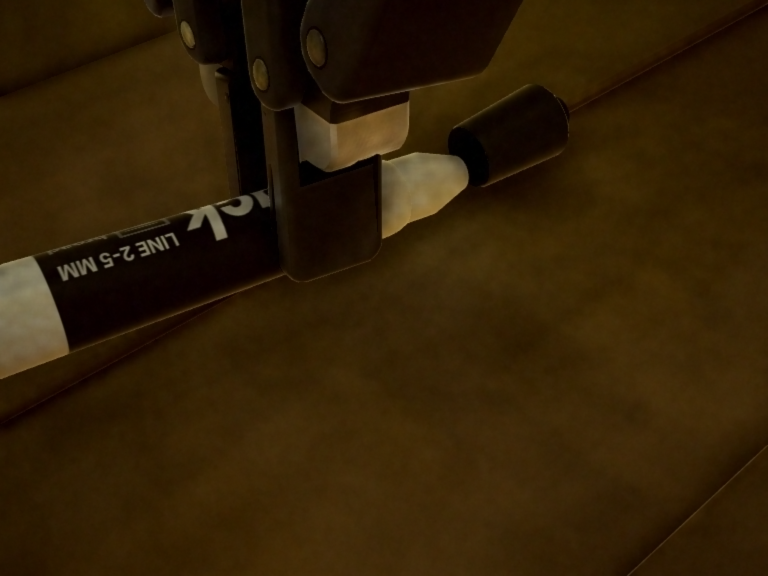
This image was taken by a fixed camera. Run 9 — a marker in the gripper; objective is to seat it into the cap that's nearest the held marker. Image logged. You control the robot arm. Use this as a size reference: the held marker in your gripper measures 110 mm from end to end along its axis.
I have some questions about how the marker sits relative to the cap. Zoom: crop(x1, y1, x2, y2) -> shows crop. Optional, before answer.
crop(350, 110, 510, 270)
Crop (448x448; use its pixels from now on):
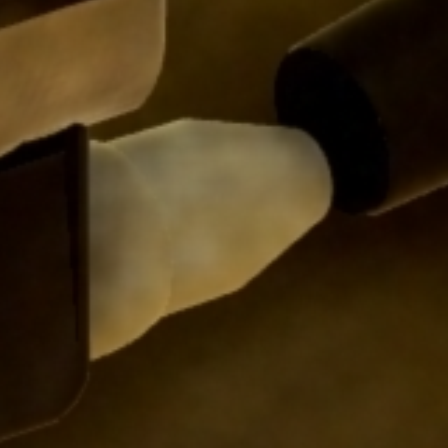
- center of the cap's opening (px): (333, 131)
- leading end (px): (300, 175)
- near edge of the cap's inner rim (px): (377, 108)
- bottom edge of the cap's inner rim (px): (372, 212)
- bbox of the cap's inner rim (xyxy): [276, 47, 392, 214]
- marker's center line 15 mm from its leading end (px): (154, 223)
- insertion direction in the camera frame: [0.81, -0.45, 0.36]
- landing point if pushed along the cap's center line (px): (325, 162)
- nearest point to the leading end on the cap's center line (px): (307, 144)
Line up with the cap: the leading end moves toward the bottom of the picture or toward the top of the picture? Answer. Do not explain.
up
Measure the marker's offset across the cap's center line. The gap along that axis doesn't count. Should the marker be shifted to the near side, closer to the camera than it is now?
Yes
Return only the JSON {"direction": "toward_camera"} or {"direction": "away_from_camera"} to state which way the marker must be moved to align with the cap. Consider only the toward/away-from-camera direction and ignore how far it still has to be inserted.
{"direction": "toward_camera"}
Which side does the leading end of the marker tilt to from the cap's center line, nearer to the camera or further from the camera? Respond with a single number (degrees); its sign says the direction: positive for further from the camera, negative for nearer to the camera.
+6
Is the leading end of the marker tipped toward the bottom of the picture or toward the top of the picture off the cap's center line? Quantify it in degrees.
down, 7 deg
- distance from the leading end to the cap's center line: 4 mm
